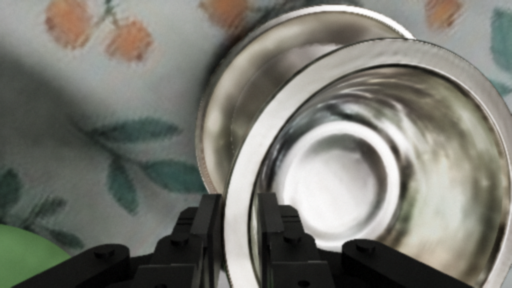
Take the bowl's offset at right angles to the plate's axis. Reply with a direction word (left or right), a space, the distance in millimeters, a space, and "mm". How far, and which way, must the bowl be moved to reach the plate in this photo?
right 3.0 mm
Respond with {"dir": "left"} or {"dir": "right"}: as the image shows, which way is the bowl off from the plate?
{"dir": "left"}
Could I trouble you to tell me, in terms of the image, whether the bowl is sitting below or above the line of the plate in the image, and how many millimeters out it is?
Below, 13.8 mm
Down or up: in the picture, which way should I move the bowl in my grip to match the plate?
up
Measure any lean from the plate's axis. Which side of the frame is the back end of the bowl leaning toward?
Right
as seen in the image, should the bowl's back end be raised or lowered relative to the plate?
it should be lowered.
